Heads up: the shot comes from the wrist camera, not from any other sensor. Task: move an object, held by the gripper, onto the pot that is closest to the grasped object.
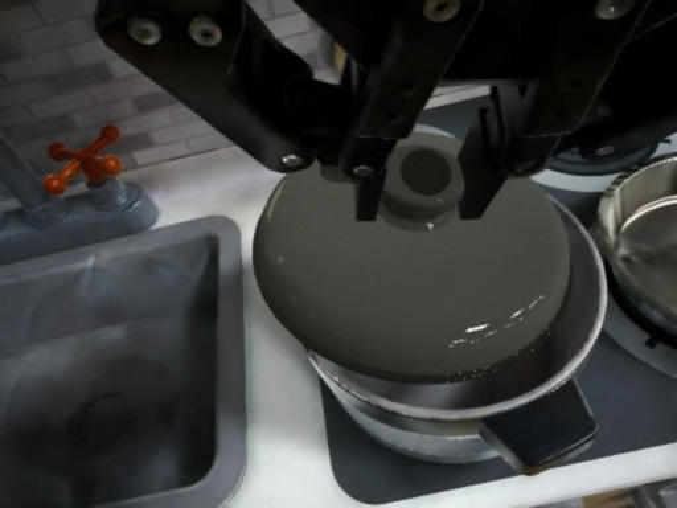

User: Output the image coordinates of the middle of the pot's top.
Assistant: x=437, y=266

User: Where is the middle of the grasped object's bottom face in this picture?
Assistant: x=408, y=242

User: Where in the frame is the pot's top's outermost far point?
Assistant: x=429, y=164

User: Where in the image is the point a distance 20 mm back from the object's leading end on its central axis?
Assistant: x=414, y=204

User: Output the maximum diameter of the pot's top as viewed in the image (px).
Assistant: 318

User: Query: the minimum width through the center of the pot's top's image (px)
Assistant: 252

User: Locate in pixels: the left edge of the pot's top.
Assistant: x=289, y=274

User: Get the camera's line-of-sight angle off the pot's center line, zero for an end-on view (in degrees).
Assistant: 37

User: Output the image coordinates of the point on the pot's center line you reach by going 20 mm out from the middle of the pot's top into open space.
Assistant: x=436, y=234

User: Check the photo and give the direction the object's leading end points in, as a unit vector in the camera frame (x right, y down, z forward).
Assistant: [0.00, 0.66, 0.75]

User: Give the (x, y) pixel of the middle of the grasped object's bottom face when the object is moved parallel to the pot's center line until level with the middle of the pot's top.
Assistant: x=410, y=264

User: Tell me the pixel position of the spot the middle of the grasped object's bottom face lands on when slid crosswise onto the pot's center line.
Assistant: x=436, y=244

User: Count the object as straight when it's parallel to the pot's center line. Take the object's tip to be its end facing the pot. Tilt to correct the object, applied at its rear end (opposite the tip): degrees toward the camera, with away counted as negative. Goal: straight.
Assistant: 3°

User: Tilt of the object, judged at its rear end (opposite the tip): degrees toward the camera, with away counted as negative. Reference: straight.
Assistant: -3°

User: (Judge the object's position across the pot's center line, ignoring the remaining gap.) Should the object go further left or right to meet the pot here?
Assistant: right

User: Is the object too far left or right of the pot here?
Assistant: left

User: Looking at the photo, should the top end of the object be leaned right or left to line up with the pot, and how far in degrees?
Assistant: Left, 10°

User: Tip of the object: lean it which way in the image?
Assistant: Right
